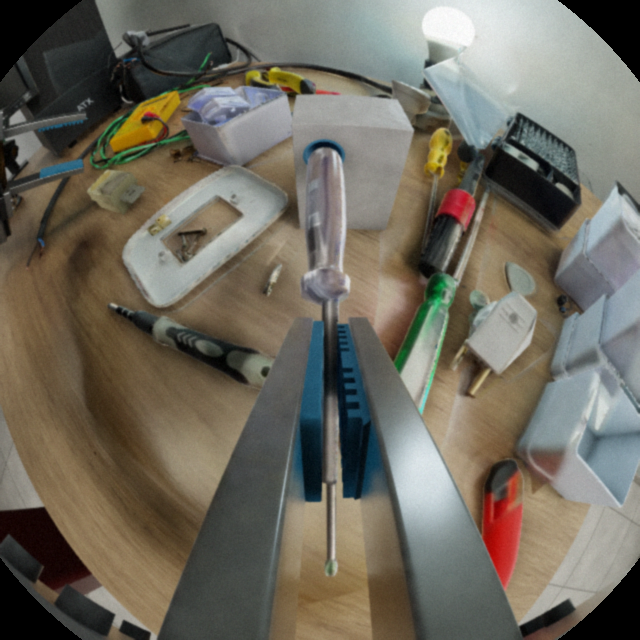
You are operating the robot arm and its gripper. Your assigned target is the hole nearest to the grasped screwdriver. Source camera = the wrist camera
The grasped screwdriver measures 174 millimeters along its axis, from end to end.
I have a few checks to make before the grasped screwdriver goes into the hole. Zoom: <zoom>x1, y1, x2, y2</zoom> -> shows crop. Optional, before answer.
<zoom>240, 110, 390, 260</zoom>
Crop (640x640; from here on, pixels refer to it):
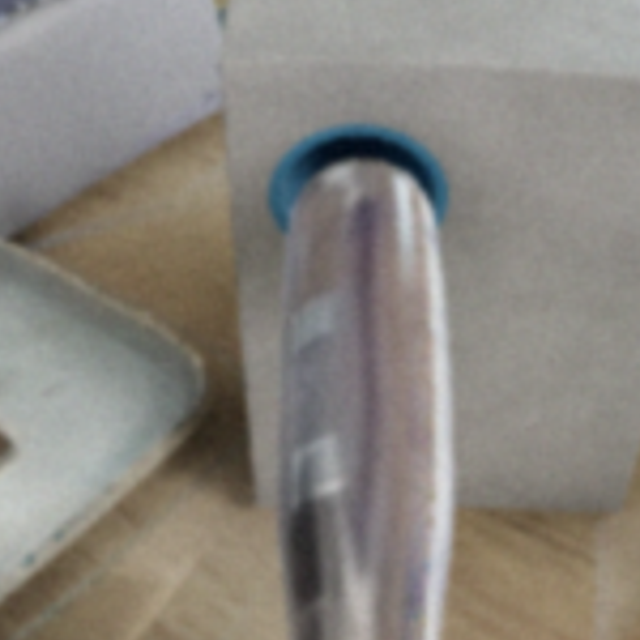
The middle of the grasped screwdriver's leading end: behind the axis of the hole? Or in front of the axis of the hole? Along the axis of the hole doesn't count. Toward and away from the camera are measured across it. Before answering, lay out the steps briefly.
Leading end at [361, 202], hole at [358, 197]
Gap along the axis ≈ 7.1 mm
Pushed straight in, it lands at [360, 171]
Its miss has a component of 26.5 px toward the viewer
Scale that way ≈ 6.32 px/mm
Offset = 26.5 / 6.32 = 4.2 mm
Final answer: In front
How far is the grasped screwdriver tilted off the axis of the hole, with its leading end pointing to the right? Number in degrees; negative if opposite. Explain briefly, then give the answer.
Leading end at [361, 202]
50 mm back along its center line: [365, 508]
If it were straight, that would be at [368, 506]
The difference has a component of 2.8 px to the left
At about 10.86 px/mm, that's 2.8 / 10.86 = 0.3 mm
Its back end leans asin(0.3 / 50) = 0° that way
Final answer: 0
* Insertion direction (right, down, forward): [0.00, -0.93, 0.37]
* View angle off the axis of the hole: 34 degrees
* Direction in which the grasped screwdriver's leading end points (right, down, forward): [0.00, -0.93, 0.36]
